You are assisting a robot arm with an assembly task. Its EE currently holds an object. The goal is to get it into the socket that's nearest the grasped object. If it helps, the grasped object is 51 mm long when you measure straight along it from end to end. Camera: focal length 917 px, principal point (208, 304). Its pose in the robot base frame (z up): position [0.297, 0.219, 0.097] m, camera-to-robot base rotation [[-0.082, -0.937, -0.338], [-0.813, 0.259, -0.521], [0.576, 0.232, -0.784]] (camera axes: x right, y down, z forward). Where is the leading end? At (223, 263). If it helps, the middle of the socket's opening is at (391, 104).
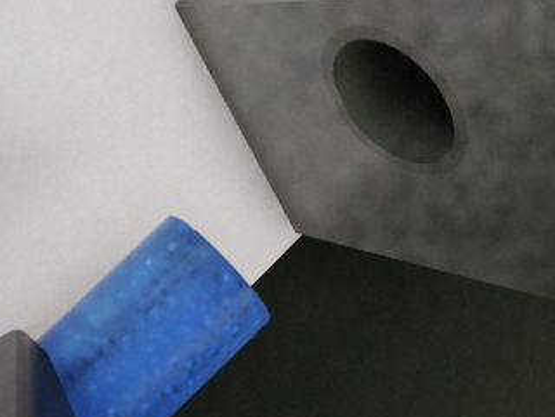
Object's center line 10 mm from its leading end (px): (152, 331)
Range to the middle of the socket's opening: 10.5 cm
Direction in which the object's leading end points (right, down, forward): [0.72, -0.69, 0.09]

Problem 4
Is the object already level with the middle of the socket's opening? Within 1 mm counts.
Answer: No
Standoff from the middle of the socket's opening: 27.1 mm
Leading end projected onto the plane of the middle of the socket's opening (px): (390, 102)

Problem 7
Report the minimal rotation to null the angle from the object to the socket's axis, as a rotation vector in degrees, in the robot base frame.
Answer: [9, 5, -7]

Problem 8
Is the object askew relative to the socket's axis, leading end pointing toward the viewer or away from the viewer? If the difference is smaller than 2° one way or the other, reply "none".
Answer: Toward

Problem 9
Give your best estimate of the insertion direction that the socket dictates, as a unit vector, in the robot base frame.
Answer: [0.47, -0.88, 0.00]

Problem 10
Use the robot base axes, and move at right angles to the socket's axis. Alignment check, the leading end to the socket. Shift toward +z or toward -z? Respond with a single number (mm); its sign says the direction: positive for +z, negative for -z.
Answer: +0.1

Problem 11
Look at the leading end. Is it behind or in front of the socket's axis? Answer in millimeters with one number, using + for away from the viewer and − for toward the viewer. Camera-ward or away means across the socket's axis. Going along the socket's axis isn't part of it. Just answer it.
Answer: -0.1

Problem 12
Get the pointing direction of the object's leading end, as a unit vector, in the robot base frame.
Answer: [0.56, -0.81, 0.18]
